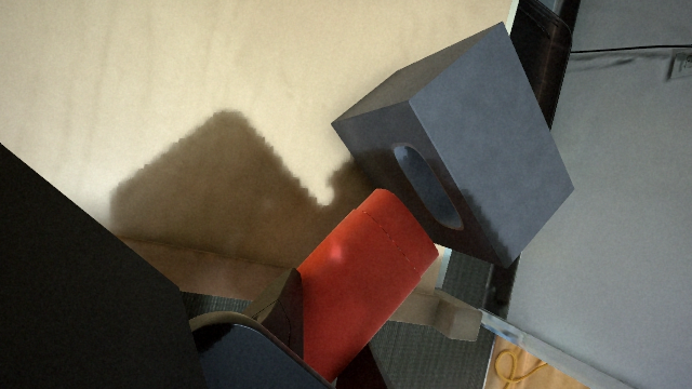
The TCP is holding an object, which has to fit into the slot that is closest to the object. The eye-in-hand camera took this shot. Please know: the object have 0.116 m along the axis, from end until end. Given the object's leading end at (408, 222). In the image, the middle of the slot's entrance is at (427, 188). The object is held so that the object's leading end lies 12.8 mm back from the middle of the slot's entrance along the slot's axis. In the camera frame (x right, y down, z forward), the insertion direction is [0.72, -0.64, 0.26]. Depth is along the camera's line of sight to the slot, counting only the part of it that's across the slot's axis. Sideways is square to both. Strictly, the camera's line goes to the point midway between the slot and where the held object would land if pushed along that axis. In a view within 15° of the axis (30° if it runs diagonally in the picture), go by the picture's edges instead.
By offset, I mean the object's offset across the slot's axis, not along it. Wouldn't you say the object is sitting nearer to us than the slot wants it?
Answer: No
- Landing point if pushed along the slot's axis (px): (427, 203)
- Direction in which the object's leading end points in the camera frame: [0.69, -0.68, 0.26]
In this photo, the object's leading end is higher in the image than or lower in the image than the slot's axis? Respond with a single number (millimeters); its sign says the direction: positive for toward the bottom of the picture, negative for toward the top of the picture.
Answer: 5
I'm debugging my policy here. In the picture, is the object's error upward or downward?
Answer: Downward
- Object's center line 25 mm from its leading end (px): (369, 265)
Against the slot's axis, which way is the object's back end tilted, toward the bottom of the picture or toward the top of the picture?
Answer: Down
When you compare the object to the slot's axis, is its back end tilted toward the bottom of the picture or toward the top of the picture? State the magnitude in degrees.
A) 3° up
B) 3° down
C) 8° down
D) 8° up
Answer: B
